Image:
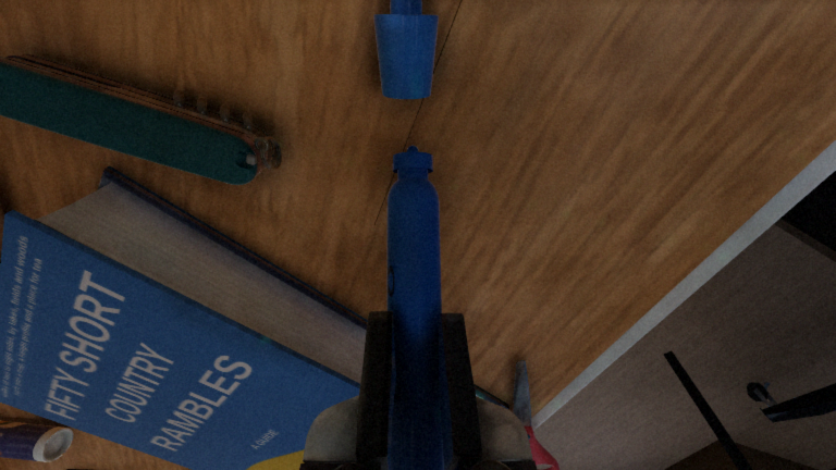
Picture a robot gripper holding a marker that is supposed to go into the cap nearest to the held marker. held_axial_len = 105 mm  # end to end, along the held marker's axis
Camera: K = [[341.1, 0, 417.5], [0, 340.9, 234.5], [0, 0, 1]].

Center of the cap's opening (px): [406, 94]
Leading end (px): [412, 145]
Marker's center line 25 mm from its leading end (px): [413, 223]
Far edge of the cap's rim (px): [406, 90]
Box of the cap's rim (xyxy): [384, 90, 428, 99]
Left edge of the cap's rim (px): [384, 94]
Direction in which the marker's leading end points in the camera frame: [-0.01, -1.00, -0.01]
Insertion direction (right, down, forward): [0.01, -0.84, -0.54]
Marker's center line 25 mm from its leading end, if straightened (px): [412, 213]
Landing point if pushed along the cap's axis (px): [412, 99]
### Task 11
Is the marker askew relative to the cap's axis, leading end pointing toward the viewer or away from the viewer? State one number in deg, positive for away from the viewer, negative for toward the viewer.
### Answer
32.1
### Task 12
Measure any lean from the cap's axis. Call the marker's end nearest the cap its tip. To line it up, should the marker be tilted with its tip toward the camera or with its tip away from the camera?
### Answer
Tilt it 32.1° with its tip toward the camera.
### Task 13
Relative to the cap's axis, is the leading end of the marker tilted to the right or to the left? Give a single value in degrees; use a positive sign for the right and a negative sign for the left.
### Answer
-0.6
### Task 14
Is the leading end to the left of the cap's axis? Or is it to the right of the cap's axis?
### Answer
Right
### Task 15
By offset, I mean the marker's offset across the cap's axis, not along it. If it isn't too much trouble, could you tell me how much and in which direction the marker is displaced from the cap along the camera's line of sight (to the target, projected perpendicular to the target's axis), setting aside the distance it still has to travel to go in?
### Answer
7 mm toward the camera
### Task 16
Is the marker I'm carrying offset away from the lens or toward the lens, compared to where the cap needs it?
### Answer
It's offset toward the lens.
